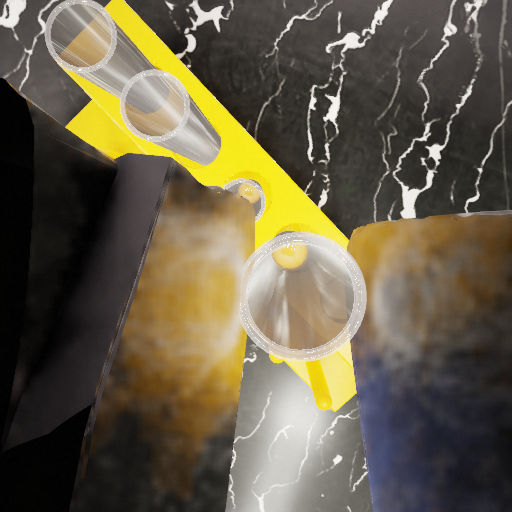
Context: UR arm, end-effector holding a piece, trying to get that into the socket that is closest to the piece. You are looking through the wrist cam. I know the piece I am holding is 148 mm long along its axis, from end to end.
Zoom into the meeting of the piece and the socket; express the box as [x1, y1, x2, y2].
[210, 180, 350, 320]
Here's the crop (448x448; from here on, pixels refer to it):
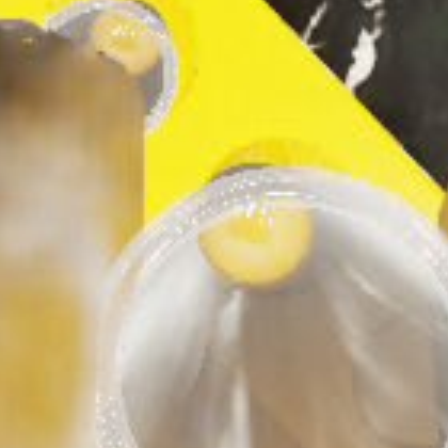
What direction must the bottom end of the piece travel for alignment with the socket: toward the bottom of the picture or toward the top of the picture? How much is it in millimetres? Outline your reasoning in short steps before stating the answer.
Leading end at (253, 225), socket at (277, 217)
Gap along the axis ≈ 34.5 mm
Pushed straight in, it lands at (241, 194)
Its miss has a component of 22.7 px toward the top of the picture
Scale that way ≈ 7.18 px/mm
Offset = 22.7 / 7.18 = 3.2 mm
=> down, 3.2 mm
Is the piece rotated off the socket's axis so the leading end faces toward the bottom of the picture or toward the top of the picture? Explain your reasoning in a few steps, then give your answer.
Leading end at (253, 225)
50 mm back along its center line: (258, 246)
If it were straight, that would be at (280, 292)
The difference has a component of 45.9 px toward the top of the picture
At about 10.8 px/mm, that's 45.9 / 10.8 = 4.2 mm
Its tail end leans asin(4.2 / 50) = 5° that way, so its leading end points toward the bottom of the picture
=> down
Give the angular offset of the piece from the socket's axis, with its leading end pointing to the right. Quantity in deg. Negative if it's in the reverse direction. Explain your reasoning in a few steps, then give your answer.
Leading end at (253, 225)
50 mm back along its center line: (258, 246)
If it were straight, that would be at (280, 292)
The difference has a component of 22.0 px to the left
At about 10.92 px/mm, that's 22.0 / 10.92 = 2.0 mm
Its tail end leans asin(2.0 / 50) = 2° that way, so its leading end points to the right
=> 2
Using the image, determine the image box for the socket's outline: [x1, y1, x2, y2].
[197, 138, 356, 296]
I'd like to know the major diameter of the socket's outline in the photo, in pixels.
160 px
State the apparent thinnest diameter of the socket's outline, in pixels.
156 px
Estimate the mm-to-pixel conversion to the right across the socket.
7.2
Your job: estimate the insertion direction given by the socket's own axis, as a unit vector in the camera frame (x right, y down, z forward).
[0.01, -0.13, 0.99]
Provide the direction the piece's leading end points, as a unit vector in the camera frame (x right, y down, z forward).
[0.05, -0.05, 1.00]
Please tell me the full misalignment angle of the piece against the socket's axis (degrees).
5°
